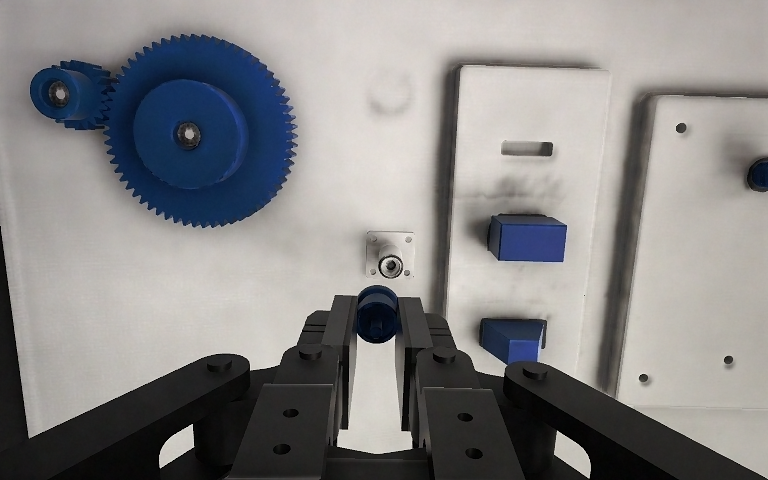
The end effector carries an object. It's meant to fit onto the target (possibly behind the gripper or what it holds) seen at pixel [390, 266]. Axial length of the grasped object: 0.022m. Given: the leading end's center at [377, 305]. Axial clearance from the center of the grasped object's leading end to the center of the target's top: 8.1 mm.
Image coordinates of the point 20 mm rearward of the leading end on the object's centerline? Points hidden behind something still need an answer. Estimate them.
[376, 330]

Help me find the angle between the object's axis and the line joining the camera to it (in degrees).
21 degrees

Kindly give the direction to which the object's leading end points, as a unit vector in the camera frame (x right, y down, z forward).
[0.00, -0.23, 0.97]

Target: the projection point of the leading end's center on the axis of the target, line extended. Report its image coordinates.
[391, 273]

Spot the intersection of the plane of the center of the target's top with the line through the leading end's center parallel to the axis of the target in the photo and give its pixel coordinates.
[377, 297]

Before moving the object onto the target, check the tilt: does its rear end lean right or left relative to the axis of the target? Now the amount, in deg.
0 degrees

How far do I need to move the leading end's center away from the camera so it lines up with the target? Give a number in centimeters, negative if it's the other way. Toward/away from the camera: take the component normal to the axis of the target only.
-1.1

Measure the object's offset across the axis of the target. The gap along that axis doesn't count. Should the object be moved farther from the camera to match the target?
No
